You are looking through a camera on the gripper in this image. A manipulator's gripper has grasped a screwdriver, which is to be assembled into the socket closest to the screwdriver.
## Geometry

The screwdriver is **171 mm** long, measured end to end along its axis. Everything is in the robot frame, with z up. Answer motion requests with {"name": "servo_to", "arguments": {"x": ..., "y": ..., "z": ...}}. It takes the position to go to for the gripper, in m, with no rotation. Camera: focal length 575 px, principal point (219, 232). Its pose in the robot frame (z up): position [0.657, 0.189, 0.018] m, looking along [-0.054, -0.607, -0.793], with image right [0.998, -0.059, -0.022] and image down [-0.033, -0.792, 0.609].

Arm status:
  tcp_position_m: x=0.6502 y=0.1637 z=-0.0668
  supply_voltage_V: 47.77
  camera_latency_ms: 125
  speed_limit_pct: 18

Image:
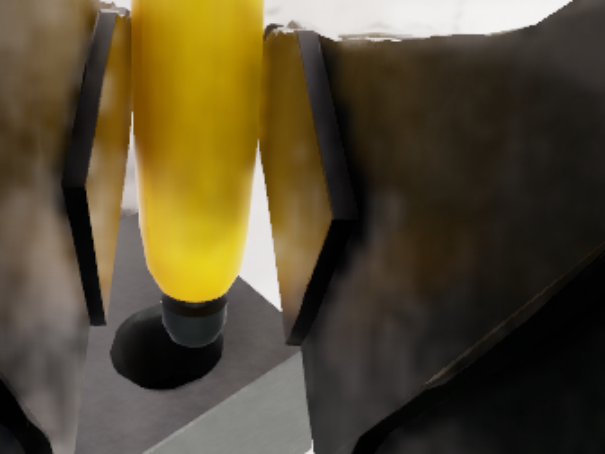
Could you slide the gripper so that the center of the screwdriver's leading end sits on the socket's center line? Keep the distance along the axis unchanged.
{"name": "servo_to", "arguments": {"x": 0.6441, "y": 0.1637, "z": -0.0701}}
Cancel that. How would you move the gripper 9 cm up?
{"name": "servo_to", "arguments": {"x": 0.6502, "y": 0.1637, "z": 0.0232}}
